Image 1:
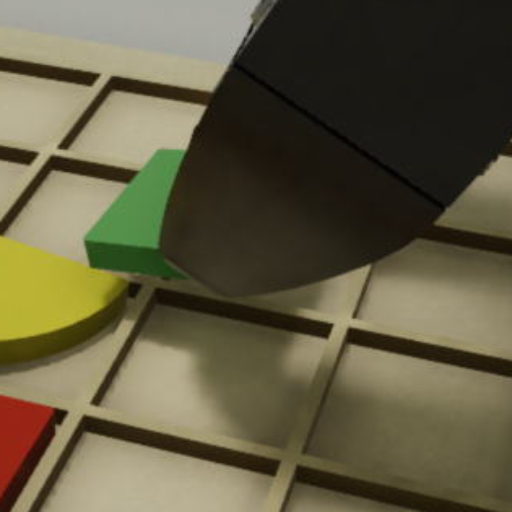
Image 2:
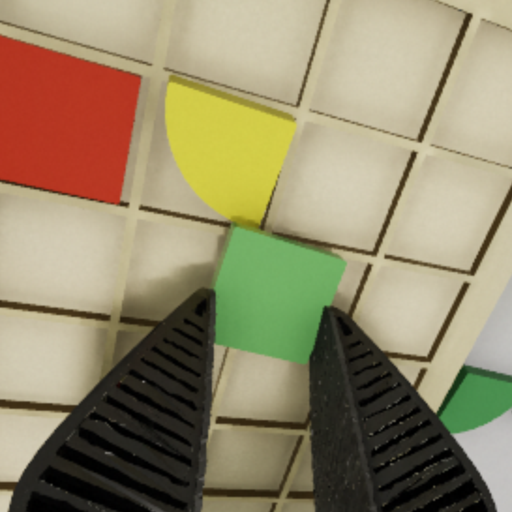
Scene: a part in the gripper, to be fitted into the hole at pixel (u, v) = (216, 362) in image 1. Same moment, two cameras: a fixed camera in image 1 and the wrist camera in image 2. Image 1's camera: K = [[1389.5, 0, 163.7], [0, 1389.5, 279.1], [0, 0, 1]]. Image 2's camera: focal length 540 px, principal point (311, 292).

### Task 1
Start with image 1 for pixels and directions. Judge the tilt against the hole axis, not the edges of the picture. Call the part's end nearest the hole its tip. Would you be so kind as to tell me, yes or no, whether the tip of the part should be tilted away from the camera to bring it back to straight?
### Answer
Yes
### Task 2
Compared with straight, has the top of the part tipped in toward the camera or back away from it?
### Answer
It has tipped 2.6 degrees back away from the camera.
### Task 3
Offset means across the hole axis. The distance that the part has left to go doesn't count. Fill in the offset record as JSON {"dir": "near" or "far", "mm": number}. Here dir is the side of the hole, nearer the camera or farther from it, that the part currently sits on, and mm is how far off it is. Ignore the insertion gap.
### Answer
{"dir": "far", "mm": 17.8}
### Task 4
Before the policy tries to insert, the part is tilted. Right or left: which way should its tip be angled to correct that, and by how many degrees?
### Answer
Left, 9.7 degrees
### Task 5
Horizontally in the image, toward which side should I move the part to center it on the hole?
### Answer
The right.
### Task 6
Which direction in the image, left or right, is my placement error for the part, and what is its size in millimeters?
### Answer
Left, 1.8 mm
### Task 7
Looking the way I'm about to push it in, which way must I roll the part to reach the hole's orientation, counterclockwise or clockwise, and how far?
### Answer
Counterclockwise, 5.9°.
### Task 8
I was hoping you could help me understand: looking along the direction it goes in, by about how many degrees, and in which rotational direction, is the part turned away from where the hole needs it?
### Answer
5.9° clockwise
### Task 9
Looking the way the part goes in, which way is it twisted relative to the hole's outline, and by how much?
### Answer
Clockwise, 5.9°
